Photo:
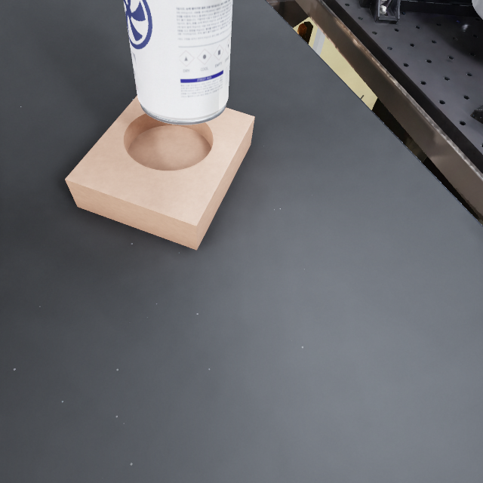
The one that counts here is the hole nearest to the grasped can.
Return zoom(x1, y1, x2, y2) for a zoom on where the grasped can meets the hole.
zoom(70, 0, 350, 280)
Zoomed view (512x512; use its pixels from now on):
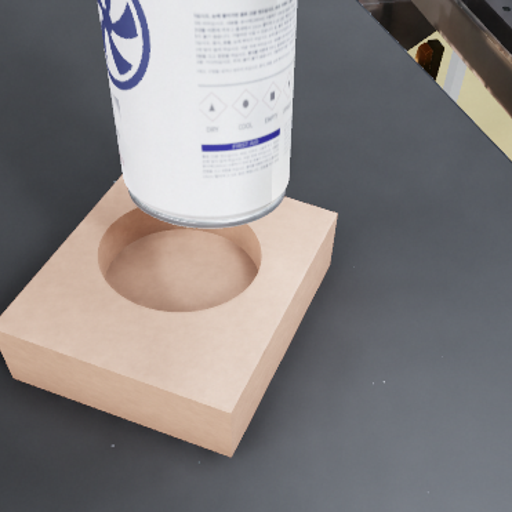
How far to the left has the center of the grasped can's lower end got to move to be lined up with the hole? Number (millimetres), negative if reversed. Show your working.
Lower end at [207, 187], hole at [181, 252]
Gap along the axis ≈ 29.0 mm
Pushed straight in, it lands at [210, 247]
Its miss has a component of 29.9 px to the right
Scale that way ≈ 2.48 px/mm
Offset = 29.9 / 2.48 = 12.1 mm
So: 12.1
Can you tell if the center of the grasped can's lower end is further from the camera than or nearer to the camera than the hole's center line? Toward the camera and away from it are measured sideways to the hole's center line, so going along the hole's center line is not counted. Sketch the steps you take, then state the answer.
Lower end at [207, 187], hole at [181, 252]
Gap along the axis ≈ 29.0 mm
Pushed straight in, it lands at [210, 247]
Its miss has a component of 4.4 px further from the camera
Scale that way ≈ 1.7 px/mm
Offset = 4.4 / 1.7 = 2.6 mm
So: Further
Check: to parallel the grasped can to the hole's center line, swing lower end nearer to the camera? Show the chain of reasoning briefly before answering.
Lower end at [207, 187]
50 mm back along its center line: [200, 39]
If it were straight, that would be at [201, 51]
The difference has a component of 13.2 px further from the camera
At about 1.71 px/mm, that's 13.2 / 1.71 = 7.7 mm
Its top leans asin(7.7 / 50) = 9° that way, so its lower end points nearer to the camera
So: No
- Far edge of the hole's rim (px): [178, 199]
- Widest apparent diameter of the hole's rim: 164 px
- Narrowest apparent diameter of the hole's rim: 112 px
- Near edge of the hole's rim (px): [184, 312]
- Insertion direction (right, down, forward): [-0.09, 0.53, 0.84]
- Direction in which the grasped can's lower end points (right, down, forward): [-0.07, 0.66, 0.75]
